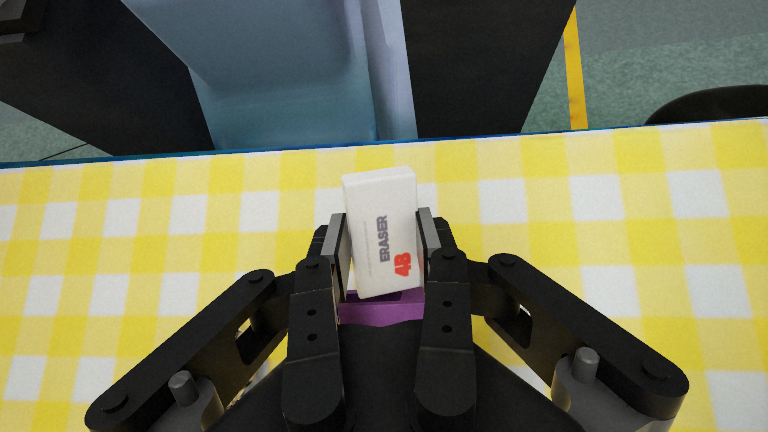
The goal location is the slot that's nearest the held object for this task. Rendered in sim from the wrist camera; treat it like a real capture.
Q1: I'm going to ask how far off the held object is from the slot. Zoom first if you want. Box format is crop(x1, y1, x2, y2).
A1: crop(280, 170, 490, 380)
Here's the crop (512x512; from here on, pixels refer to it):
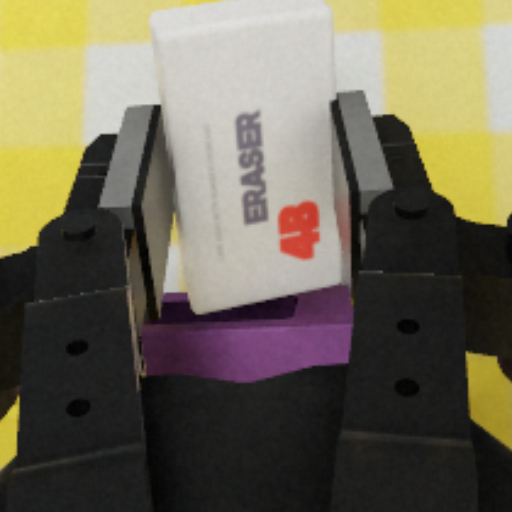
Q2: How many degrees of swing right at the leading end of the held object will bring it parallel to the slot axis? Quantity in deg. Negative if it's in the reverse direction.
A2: -0.3
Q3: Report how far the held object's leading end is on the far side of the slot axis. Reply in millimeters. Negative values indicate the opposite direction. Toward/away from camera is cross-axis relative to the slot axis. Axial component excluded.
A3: -2.8
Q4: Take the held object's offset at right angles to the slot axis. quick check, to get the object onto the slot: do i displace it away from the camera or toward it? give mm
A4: away from the camera, 2.8 mm
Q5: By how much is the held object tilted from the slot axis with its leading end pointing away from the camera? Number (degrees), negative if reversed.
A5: 20.2
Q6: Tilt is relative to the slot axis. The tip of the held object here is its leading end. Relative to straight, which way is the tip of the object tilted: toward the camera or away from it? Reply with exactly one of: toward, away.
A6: away
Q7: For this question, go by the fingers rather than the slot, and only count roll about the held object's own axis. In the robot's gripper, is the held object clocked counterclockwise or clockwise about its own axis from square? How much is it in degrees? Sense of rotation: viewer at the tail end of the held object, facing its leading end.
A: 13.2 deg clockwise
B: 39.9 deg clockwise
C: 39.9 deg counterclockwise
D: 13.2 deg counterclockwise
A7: D
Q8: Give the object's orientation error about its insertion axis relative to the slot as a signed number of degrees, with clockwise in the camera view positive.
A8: -19.3°
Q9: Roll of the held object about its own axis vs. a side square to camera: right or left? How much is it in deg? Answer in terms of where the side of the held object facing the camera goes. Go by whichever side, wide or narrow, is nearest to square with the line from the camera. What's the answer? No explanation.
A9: Right, 11.4 deg
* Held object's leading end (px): [262, 284]
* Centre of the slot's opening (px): [218, 310]
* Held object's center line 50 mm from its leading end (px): [243, 57]
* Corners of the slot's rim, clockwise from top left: [150, 302], [298, 295], [293, 318], [133, 325]
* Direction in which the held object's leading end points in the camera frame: [0.07, 0.89, 0.44]
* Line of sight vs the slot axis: 71.5 deg
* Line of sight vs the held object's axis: 52.6 deg
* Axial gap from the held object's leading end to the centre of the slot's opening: 5.5 mm
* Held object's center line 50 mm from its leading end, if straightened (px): [240, 37]
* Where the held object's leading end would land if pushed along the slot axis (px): [264, 309]
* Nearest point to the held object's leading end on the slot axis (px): [215, 284]
